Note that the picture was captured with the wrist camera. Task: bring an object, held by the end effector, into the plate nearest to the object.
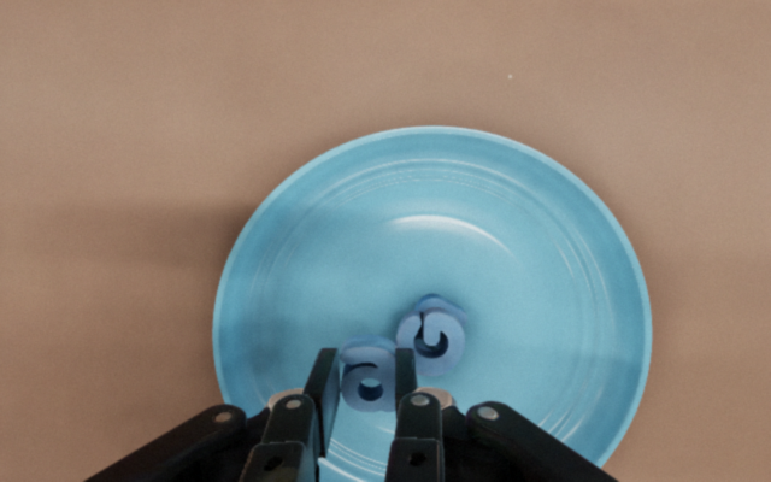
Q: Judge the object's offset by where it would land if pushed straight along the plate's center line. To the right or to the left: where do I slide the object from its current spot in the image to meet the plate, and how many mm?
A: To the right, 24.6 mm
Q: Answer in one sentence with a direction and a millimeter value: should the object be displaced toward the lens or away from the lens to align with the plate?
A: It should be displaced 1.2 mm away from the lens.
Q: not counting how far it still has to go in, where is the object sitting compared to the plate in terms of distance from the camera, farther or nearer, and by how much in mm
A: nearer, 1.2 mm
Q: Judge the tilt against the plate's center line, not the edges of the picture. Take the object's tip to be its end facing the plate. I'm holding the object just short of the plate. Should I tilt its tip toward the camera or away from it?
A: Away from the camera.
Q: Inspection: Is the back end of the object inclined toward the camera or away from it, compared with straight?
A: The back end is inclined 14.9° away from the camera.
